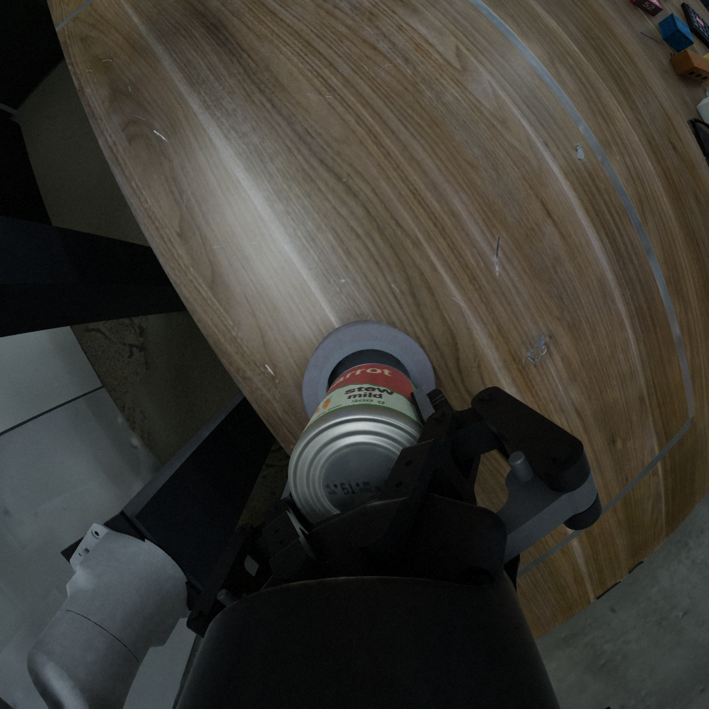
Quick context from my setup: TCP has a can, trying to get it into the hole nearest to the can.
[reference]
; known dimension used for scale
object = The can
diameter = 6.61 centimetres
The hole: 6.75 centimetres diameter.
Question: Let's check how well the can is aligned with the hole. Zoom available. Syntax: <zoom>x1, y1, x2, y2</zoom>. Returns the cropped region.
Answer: <zoom>240, 280, 440, 480</zoom>
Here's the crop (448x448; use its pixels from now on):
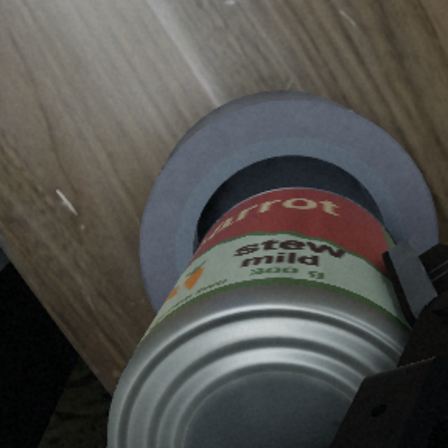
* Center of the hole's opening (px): [291, 252]
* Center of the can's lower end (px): [298, 292]
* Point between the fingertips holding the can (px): [283, 361]
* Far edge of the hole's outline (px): [315, 339]
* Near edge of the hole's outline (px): [265, 158]
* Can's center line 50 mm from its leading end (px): [291, 355]
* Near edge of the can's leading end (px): [269, 188]
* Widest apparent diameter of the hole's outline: 195 px
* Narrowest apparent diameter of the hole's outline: 186 px
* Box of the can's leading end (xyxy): [189, 184, 407, 391]
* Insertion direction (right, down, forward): [-0.03, -0.16, 0.99]
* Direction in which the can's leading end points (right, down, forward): [0.08, -0.15, 0.99]
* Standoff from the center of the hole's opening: 36.2 mm
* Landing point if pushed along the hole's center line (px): [289, 259]
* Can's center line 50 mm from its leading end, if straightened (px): [315, 357]

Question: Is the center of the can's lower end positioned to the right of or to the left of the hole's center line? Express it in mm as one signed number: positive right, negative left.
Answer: -1.4

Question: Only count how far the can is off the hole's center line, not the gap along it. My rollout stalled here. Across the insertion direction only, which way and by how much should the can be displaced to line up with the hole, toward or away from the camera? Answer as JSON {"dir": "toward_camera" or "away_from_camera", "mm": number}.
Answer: {"dir": "toward_camera", "mm": 2.4}

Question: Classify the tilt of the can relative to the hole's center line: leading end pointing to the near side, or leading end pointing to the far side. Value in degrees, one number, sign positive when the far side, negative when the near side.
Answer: 2

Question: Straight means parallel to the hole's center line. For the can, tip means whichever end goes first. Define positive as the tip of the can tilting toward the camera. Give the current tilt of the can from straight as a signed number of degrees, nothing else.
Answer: -2

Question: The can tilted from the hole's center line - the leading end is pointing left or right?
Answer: Right

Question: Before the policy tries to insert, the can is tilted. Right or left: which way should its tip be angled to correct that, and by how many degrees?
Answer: Left, 6 degrees
